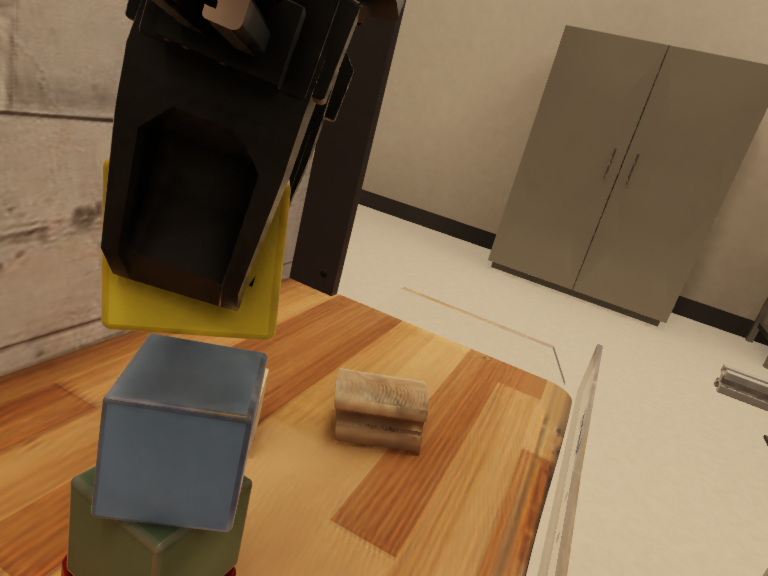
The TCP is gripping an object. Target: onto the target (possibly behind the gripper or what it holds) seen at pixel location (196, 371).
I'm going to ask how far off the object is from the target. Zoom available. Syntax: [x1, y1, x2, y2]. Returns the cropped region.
[60, 170, 390, 500]
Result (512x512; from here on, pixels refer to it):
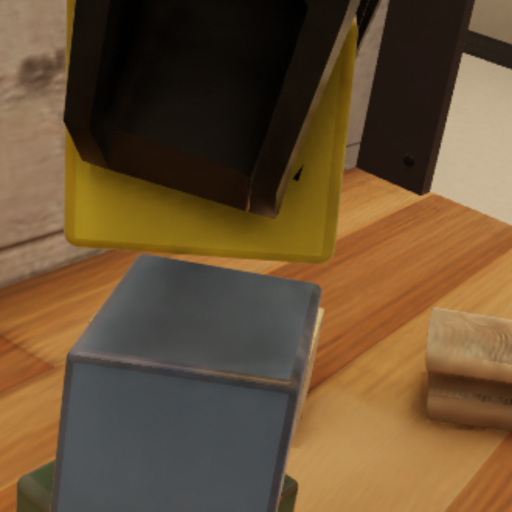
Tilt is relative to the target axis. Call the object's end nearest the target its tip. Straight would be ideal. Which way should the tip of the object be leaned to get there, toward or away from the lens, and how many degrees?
Away from the lens, 5°
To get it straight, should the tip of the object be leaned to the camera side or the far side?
Lean it 5° to the far side.
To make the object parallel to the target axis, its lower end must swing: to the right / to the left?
Left
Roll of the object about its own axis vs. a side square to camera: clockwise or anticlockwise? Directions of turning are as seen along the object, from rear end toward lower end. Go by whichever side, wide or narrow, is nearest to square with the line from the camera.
Clockwise
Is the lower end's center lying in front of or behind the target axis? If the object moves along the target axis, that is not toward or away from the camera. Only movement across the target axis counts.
In front
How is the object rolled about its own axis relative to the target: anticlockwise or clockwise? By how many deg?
4° anticlockwise
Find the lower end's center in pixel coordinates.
[219, 216]
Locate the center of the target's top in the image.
[211, 312]
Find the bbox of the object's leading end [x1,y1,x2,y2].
[60, 173, 335, 269]
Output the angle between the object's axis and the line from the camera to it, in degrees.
70
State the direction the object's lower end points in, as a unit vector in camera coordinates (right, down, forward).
[-0.15, 0.95, 0.28]
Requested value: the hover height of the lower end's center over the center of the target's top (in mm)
18
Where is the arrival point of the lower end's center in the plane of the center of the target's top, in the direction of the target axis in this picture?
[202, 334]
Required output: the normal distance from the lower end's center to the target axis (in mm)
6
